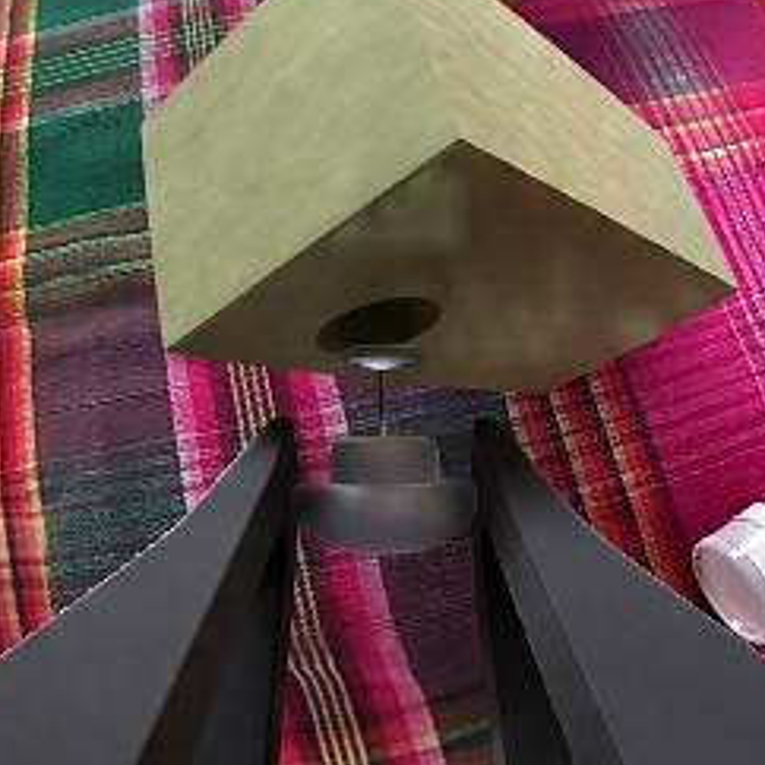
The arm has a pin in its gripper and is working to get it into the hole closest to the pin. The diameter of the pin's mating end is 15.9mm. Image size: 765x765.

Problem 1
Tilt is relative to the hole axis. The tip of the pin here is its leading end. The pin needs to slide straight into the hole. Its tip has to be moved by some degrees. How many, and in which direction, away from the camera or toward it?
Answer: 12 degrees, away from the camera.
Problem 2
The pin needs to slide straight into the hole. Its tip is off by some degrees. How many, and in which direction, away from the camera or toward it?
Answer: 12 degrees, toward the camera.
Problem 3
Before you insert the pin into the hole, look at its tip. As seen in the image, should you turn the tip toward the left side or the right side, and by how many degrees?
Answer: The left side, 14 degrees
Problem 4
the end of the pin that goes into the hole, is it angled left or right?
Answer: right
